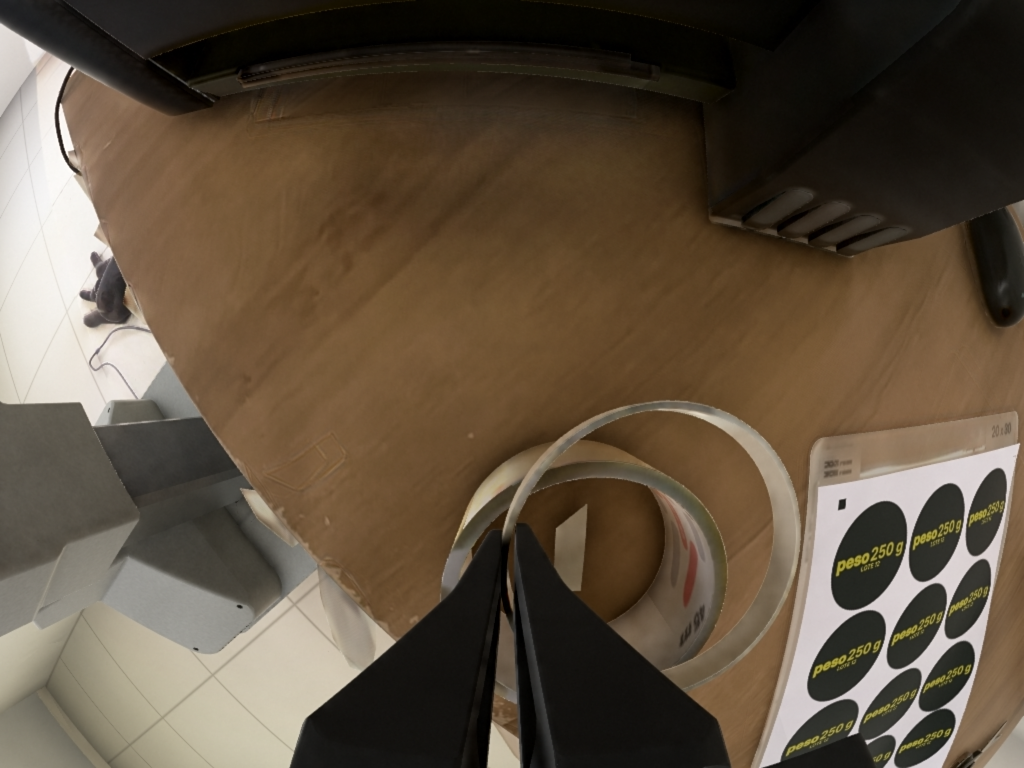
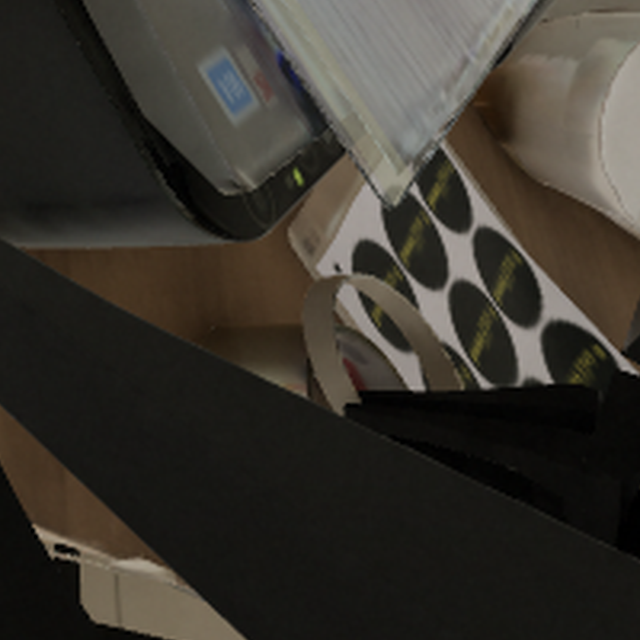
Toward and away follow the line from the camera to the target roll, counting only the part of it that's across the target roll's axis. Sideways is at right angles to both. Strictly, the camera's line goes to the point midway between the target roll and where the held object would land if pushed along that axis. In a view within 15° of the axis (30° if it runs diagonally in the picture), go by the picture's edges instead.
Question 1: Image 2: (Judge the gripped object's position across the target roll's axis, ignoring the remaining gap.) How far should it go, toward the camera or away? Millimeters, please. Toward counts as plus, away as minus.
+3.6 mm
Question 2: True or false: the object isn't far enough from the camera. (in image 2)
False
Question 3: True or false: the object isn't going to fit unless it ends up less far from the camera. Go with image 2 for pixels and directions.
True
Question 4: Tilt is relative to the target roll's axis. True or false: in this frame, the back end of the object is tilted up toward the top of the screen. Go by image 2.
True
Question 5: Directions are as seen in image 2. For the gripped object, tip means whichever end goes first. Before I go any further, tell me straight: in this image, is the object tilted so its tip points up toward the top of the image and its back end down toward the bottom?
No
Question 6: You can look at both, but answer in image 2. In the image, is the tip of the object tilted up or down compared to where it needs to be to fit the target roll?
down
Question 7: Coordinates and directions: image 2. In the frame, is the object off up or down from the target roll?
up
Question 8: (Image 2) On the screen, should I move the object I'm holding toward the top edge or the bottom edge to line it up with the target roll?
bottom
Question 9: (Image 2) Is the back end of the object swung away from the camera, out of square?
No
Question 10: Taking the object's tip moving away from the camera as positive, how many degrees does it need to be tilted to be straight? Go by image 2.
-3°
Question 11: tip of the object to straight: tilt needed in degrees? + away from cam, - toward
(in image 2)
-3°
